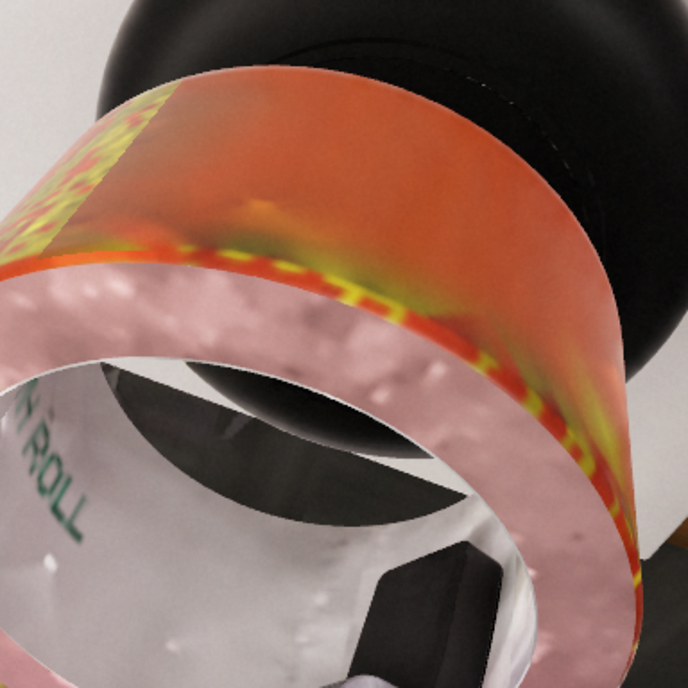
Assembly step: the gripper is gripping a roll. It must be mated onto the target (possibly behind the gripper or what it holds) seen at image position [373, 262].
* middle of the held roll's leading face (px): [308, 367]
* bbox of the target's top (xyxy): [153, 25, 613, 433]
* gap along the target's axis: 23.2 mm
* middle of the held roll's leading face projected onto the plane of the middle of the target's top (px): [334, 290]
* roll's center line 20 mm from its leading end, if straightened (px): [280, 448]
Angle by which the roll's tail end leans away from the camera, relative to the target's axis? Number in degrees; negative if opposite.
-0.6
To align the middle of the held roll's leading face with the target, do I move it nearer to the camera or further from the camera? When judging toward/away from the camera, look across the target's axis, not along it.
nearer
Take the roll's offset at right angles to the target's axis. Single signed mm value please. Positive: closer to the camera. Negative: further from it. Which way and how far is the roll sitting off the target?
-8.4
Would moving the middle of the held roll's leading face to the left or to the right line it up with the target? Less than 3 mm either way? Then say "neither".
right
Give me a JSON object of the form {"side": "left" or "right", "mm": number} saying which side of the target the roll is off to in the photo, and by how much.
{"side": "left", "mm": 5.1}
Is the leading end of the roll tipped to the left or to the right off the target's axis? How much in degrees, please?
0.1 degrees left
